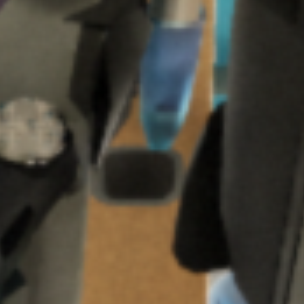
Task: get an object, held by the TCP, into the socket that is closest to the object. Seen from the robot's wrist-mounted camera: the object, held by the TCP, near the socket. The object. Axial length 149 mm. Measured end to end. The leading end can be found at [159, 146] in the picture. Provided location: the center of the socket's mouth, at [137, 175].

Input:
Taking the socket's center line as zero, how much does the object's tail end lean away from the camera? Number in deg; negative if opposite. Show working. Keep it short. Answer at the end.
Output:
If it were straight, the object would be seen about 28° from end-on
It's seen about 21° from end-on
Its tail end leans 28 - 21 = 7° towards the camera, so its leading end points away from the camera
Final answer: -7
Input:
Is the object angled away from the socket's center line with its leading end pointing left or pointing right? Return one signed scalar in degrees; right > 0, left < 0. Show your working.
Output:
Leading end at [159, 146]
30 mm back along its center line: [167, 70]
If it were straight, that would be at [155, 48]
The difference has a component of 11.2 px right
At about 6.77 px/mm, that's 11.2 / 6.77 = 1.7 mm
Its tail end leans asin(1.7 / 30) = 3° that way, so its leading end points left
Final answer: -3
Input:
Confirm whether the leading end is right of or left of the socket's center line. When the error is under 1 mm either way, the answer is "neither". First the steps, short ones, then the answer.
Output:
Leading end at [159, 146], socket at [137, 175]
Gap along the axis ≈ 7.3 mm
Pushed straight in, it lands at [160, 167]
Its miss has a component of 23.1 px right
Scale that way ≈ 5.97 px/mm
Offset = 23.1 / 5.97 = 3.9 mm
Final answer: right
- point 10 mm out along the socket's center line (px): [135, 146]
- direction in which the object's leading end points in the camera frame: [-0.09, 0.57, 0.82]
